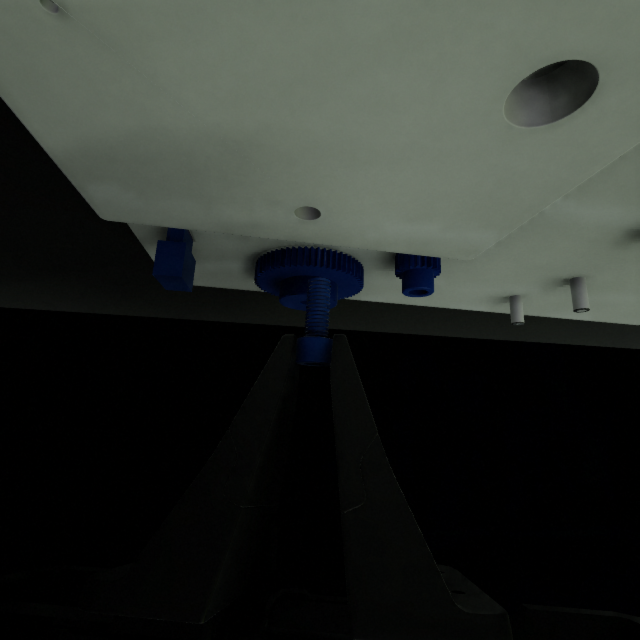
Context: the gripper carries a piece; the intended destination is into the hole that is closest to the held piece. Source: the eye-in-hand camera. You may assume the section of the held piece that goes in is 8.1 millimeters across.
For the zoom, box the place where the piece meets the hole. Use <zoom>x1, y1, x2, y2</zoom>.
<zoom>210, 170, 430, 390</zoom>
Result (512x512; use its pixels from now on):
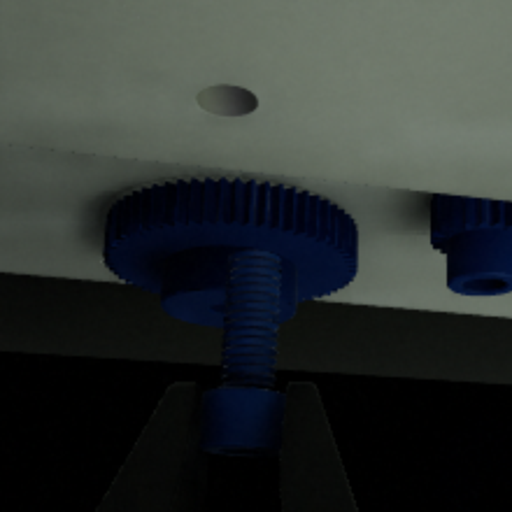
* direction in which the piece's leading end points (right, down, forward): [0.05, -0.97, 0.23]
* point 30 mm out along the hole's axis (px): (216, 294)
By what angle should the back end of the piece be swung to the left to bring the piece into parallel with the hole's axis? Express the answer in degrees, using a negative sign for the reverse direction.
-1
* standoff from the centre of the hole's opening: 23 mm
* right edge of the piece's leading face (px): (282, 261)
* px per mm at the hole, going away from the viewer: 3.5
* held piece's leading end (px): (254, 259)
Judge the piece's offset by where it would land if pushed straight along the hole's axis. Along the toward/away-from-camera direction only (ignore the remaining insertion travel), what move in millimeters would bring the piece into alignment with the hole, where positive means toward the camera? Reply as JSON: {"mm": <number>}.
{"mm": 4}
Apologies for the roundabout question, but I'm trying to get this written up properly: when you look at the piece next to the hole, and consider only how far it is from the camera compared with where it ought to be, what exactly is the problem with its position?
It's too far from the camera
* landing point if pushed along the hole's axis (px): (260, 118)
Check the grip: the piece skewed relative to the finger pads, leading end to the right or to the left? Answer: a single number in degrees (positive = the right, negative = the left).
2
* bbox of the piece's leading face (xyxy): [227, 249, 282, 268]
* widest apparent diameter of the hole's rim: 61 px
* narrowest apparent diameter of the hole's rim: 31 px
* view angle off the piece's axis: 71°
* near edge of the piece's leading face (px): (255, 249)
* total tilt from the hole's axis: 1°
